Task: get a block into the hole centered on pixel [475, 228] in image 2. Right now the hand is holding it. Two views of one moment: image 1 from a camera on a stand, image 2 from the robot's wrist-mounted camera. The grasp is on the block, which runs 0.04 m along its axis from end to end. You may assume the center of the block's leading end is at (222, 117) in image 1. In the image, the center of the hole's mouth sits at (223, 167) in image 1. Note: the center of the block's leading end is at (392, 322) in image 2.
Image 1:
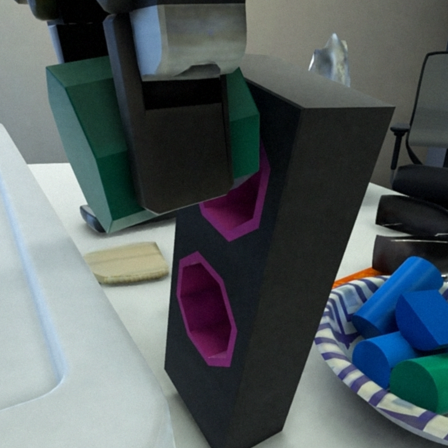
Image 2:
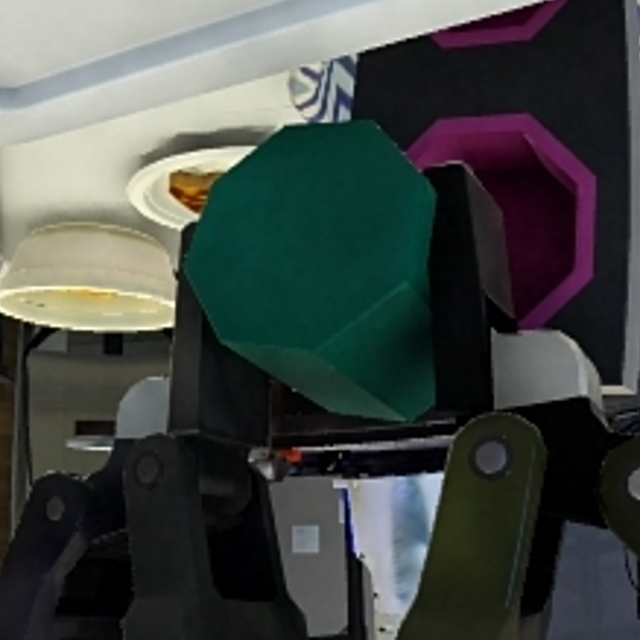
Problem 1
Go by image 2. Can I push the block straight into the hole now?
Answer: Not yet. Swing the block's tail end 11.9° down in the image, pivoting on its leading end. Move the block 14.8 mm right and 18.4 mm up in the image. Then guide it straight in.
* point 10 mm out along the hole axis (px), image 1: (196, 169)
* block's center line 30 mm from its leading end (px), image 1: (118, 145)
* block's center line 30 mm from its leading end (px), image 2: (325, 255)
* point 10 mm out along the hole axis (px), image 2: (460, 215)
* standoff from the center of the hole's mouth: 10.3 mm
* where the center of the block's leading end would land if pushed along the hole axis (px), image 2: (411, 329)
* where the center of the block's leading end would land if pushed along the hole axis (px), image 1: (252, 116)
